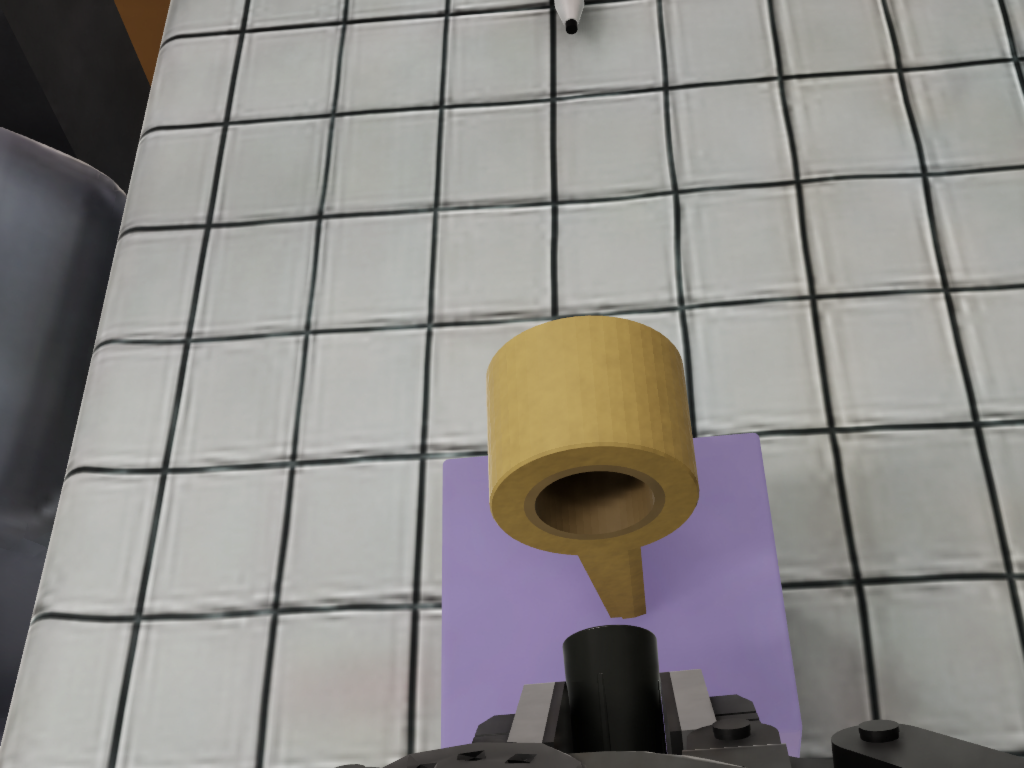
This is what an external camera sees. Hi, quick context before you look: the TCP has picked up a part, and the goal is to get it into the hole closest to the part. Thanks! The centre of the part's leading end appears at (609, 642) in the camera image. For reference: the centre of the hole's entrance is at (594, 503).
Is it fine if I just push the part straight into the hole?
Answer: No. Tilt the part's rear end 5° toward the viewer, pivoting on its leading end. Shift the part 2.9 mm toward the viewer. Then guide it straight in.
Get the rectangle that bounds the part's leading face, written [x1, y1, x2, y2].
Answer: [562, 623, 656, 659]
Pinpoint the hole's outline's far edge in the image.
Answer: (597, 534)
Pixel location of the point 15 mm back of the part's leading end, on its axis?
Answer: (617, 729)
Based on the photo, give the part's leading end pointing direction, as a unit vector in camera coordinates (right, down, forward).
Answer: [-0.05, -0.85, 0.52]
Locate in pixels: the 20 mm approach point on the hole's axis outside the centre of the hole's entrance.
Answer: (602, 605)
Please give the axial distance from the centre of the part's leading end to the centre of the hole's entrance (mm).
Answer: 25.5 mm
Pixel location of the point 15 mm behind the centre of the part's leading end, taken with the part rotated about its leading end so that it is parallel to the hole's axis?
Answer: (616, 726)
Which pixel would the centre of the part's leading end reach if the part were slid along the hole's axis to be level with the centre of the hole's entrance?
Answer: (598, 512)
